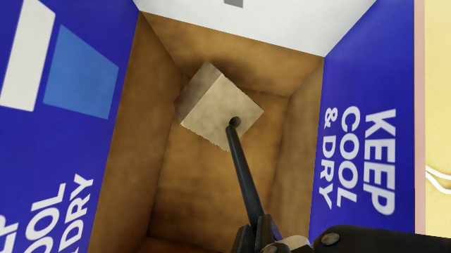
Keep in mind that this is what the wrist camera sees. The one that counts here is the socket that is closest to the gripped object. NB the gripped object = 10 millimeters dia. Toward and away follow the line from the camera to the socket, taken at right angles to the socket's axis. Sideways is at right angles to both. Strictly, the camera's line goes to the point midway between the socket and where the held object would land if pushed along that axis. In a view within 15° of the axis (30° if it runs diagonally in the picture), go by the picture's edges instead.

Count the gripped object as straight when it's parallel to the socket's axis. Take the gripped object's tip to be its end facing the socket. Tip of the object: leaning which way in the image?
Right

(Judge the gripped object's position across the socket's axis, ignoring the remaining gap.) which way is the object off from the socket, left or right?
left

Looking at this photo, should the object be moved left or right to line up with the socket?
It should be moved right.
